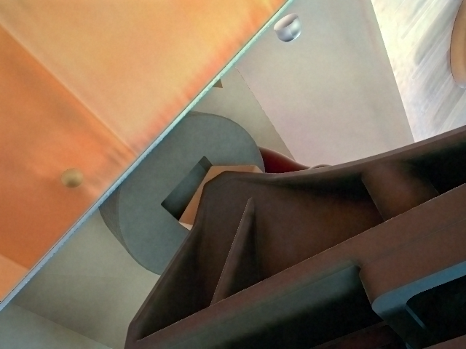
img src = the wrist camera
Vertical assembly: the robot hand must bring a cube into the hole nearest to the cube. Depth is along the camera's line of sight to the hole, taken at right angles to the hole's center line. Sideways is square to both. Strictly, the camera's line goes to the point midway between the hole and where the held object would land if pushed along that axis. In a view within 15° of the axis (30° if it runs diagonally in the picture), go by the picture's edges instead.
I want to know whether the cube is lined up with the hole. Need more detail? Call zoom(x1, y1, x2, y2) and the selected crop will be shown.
zoom(140, 130, 290, 280)
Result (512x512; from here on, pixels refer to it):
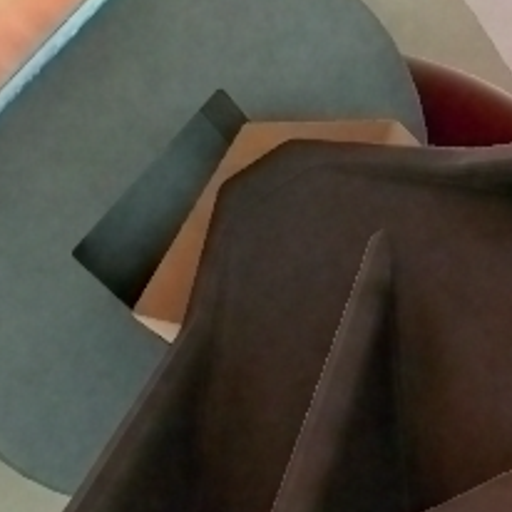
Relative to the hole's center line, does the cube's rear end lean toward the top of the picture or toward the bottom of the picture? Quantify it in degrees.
12.3° up
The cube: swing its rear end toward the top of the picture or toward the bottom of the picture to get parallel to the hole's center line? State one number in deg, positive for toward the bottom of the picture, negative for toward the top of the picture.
+12.3
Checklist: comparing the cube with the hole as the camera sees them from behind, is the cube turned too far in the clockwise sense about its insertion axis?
No
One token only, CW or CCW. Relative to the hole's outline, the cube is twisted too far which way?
CCW
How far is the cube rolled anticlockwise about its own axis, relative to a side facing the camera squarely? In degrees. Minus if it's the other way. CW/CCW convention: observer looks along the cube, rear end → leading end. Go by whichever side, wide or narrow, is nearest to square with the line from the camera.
-24.8
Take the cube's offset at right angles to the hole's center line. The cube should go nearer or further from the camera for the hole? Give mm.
Nearer, 2.6 mm.
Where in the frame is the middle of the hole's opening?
(212, 236)
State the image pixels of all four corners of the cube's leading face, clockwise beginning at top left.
(243, 121), (380, 243), (285, 426), (128, 313)
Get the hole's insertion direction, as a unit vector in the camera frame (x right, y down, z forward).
[-0.58, -0.23, 0.78]
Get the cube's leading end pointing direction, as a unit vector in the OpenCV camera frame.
[-0.63, -0.01, 0.78]
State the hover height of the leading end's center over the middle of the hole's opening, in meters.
0.0113
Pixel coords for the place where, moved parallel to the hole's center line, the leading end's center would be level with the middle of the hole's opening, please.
(221, 250)
